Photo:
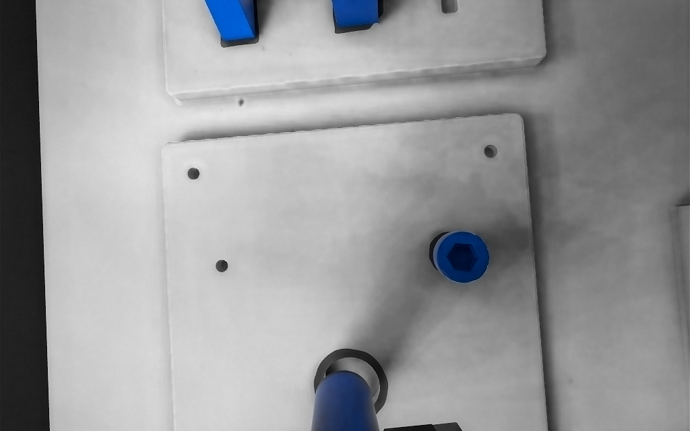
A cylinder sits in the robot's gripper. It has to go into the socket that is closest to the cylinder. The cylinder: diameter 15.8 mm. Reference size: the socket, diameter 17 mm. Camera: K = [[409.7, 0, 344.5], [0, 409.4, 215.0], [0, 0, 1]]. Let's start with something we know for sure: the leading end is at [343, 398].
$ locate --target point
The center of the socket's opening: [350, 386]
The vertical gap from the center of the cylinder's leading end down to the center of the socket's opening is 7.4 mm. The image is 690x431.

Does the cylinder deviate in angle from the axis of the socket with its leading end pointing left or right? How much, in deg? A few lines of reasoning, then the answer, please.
Leading end at [343, 398]
10 mm back along its center line: [344, 414]
If it were straight, that would be at [339, 414]
The difference has a component of 4.7 px right
At about 3.97 px/mm, that's 4.7 / 3.97 = 1.2 mm
Its back end leans asin(1.2 / 10) = 7° that way, so its leading end points left
Final answer: Left, 7 degrees

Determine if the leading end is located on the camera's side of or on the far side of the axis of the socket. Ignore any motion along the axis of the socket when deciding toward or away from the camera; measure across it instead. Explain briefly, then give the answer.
Leading end at [343, 398], socket at [350, 386]
Gap along the axis ≈ 7.4 mm
Pushed straight in, it lands at [345, 388]
Its miss has a component of 2.8 px away from the camera
Scale that way ≈ 3.4 px/mm
Offset = 2.8 / 3.4 = 0.8 mm
Final answer: Far side

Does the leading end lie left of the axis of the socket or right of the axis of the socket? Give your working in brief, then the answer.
Leading end at [343, 398], socket at [350, 386]
Gap along the axis ≈ 7.4 mm
Pushed straight in, it lands at [345, 388]
Its miss has a component of 4.6 px left
Scale that way ≈ 3.4 px/mm
Offset = 4.6 / 3.4 = 1.4 mm
Final answer: Left
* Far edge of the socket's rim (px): [344, 415]
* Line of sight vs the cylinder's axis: 22 degrees
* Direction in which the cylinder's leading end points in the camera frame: [-0.03, 0.03, 1.00]
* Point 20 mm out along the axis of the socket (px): [344, 417]
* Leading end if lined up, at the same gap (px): [348, 396]
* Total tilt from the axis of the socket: 7 degrees
